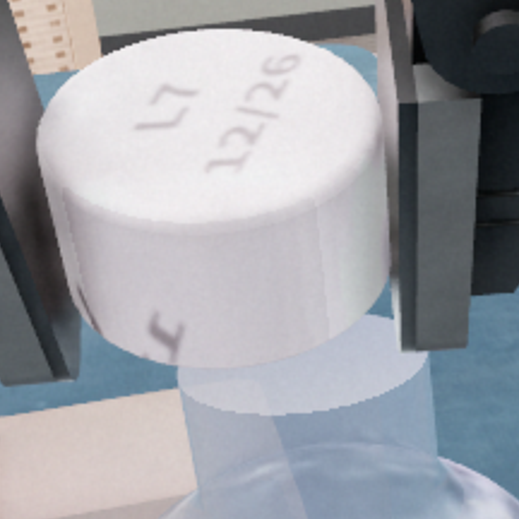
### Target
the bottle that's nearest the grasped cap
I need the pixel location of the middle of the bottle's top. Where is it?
(303, 359)
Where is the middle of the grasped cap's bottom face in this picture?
(231, 261)
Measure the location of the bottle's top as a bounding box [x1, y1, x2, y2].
[178, 311, 426, 414]
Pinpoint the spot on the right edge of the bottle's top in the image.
(428, 343)
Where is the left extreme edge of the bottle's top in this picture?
(175, 375)
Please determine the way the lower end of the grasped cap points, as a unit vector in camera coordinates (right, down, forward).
[-0.01, 0.67, 0.74]
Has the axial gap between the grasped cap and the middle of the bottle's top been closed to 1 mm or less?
No
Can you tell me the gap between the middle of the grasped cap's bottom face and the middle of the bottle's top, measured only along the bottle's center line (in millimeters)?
11 mm
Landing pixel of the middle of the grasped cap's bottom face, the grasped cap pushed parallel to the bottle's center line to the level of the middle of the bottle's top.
(246, 361)
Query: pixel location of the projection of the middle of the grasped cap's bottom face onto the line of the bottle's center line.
(290, 259)
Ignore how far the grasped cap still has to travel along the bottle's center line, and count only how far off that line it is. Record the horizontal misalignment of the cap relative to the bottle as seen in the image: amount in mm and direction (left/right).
6 mm left
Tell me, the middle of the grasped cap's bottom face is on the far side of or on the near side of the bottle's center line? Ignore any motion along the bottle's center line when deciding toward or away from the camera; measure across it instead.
Far side
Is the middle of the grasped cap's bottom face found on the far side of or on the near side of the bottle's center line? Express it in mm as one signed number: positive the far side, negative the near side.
2
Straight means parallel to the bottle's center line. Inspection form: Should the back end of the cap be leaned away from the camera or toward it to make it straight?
The back end should be leaned 19° away from the camera.
